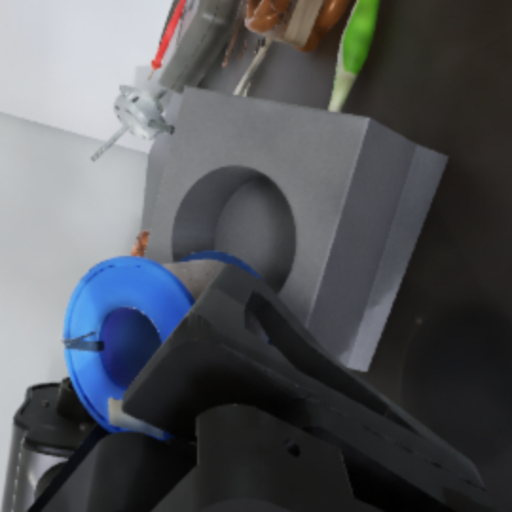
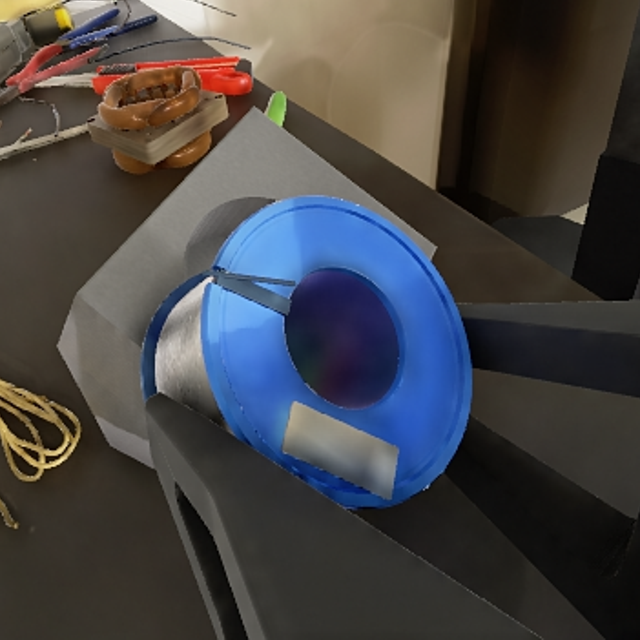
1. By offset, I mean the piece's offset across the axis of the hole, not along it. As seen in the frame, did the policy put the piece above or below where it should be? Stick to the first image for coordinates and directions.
Below
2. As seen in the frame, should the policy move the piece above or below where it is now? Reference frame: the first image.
Above
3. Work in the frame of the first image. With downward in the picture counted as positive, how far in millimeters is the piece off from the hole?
+26 mm
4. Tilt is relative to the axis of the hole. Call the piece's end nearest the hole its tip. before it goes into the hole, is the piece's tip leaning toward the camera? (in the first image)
no
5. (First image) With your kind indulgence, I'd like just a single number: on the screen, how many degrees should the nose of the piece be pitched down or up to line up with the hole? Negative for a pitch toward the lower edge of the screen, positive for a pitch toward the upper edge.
-5°
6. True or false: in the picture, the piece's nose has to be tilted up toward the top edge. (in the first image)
False
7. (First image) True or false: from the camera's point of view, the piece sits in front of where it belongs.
False
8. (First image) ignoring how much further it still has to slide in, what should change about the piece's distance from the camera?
make it closer
